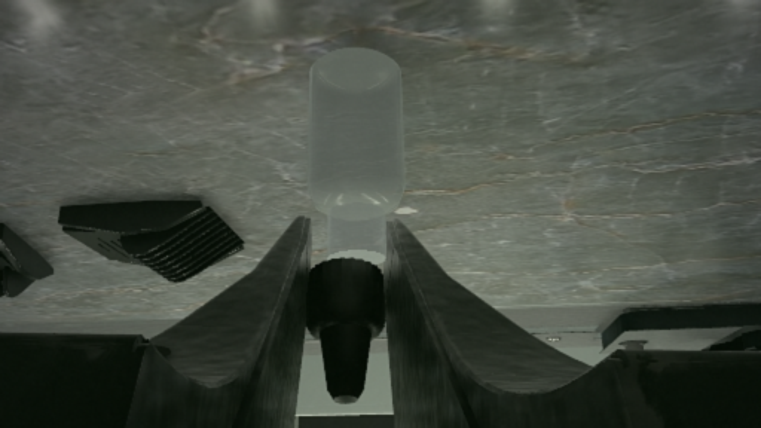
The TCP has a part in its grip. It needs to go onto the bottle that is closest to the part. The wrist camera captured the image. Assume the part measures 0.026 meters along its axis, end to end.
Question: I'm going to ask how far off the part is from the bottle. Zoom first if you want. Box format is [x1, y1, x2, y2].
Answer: [210, 178, 460, 428]
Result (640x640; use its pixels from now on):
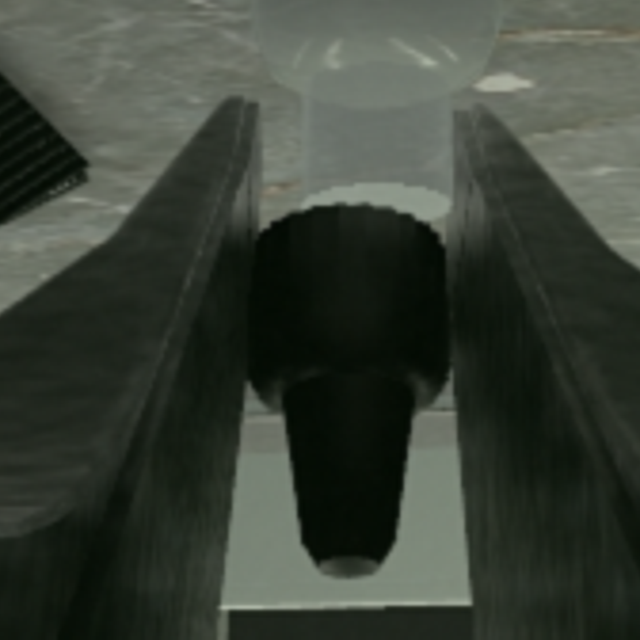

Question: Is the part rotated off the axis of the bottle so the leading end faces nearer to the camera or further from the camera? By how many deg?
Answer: further, 13°

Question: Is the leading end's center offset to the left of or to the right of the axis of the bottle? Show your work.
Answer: Leading end at (348, 251), bottle at (376, 206)
Gap along the axis ≈ 2.7 mm
Pushed straight on, it lands at (348, 217)
Its miss has a component of 28.2 px to the left
Scale that way ≈ 12.81 px/mm
Offset = 28.2 / 12.81 = 2.2 mm
Answer: left

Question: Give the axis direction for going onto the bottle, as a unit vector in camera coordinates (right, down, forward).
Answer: [-0.02, -0.94, 0.35]

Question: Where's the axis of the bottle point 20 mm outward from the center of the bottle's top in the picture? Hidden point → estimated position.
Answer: (378, 466)

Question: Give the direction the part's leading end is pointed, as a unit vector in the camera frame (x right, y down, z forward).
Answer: [-0.03, -0.83, 0.56]

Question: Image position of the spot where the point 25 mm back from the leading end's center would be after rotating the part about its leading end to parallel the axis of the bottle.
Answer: (348, 579)
